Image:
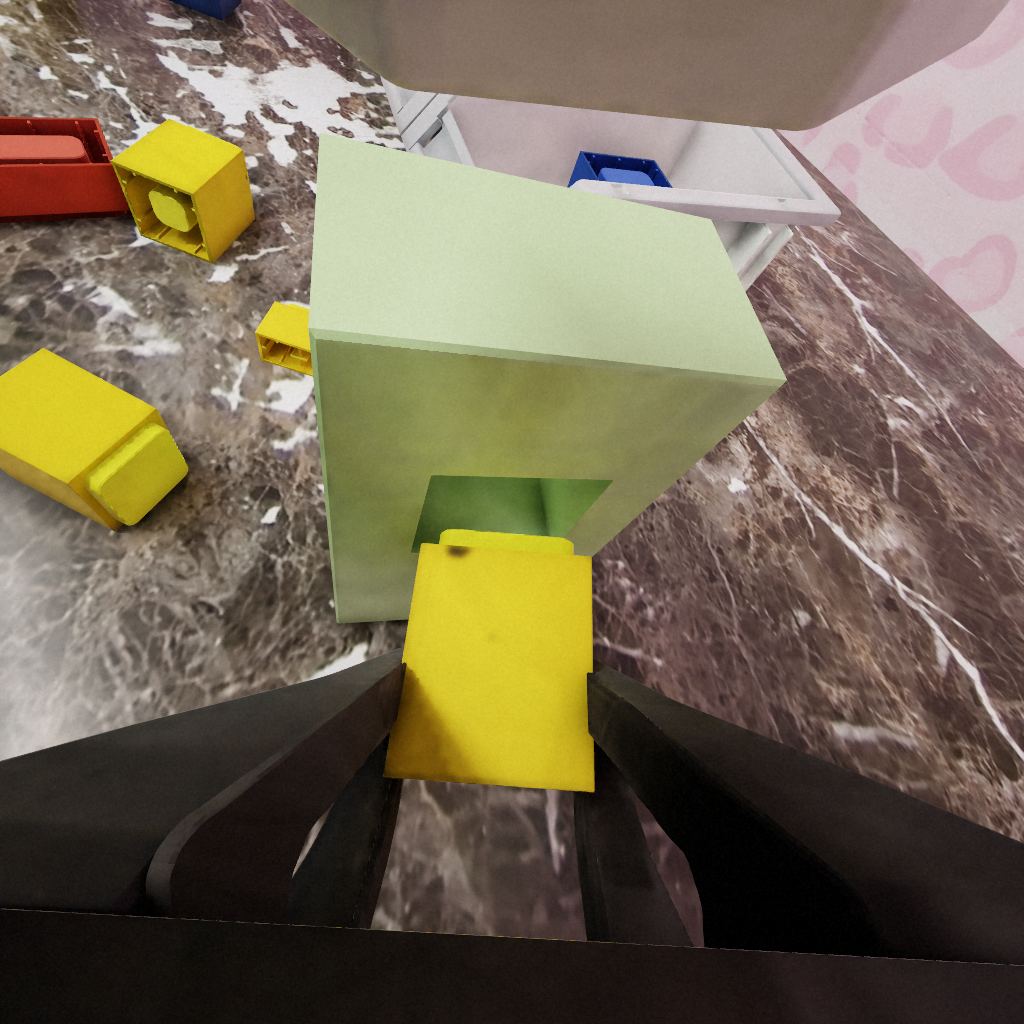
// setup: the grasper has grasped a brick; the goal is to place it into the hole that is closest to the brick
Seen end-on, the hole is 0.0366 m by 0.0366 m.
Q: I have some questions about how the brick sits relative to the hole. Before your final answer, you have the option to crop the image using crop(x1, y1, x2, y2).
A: crop(210, 360, 750, 900)
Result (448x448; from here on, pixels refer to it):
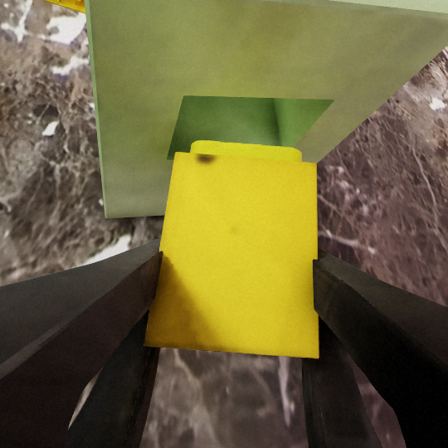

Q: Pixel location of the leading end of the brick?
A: x=244, y=164

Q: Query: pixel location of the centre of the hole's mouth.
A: x=243, y=132

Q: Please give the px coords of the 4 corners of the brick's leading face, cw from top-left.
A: x=190, y=138, x=303, y=147, x=288, y=186, x=197, y=178

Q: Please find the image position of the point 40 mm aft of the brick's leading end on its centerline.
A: x=231, y=335

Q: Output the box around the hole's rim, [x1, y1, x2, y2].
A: [166, 95, 335, 160]

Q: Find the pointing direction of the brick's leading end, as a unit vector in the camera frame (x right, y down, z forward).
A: [0.06, -0.88, 0.47]

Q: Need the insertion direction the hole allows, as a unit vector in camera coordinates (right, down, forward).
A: [-0.13, -0.89, 0.43]

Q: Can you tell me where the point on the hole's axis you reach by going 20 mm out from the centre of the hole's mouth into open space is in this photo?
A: x=253, y=206

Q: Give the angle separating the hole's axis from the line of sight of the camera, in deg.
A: 65.4 degrees

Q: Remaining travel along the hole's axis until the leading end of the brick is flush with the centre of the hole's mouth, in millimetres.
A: 8.2 mm

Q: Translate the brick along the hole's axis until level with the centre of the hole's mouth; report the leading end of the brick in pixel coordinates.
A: x=240, y=136

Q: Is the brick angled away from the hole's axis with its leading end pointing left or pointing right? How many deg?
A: Right, 11.2 degrees

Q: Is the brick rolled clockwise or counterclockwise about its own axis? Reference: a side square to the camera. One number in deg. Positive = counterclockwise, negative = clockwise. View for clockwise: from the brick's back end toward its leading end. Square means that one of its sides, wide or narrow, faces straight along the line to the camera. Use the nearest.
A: -0.7

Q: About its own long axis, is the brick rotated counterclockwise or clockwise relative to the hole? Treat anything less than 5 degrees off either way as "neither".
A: Counterclockwise

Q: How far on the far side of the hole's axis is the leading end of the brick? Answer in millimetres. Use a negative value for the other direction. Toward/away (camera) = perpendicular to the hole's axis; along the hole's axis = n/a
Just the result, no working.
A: 2.3

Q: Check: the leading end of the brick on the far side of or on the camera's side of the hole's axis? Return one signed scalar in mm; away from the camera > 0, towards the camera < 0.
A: 2.3

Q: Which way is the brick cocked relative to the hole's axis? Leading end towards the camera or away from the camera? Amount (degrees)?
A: Away, 2.9 degrees

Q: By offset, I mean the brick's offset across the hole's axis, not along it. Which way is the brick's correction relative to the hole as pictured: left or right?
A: Right

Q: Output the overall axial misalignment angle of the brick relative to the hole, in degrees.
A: 11.6 degrees
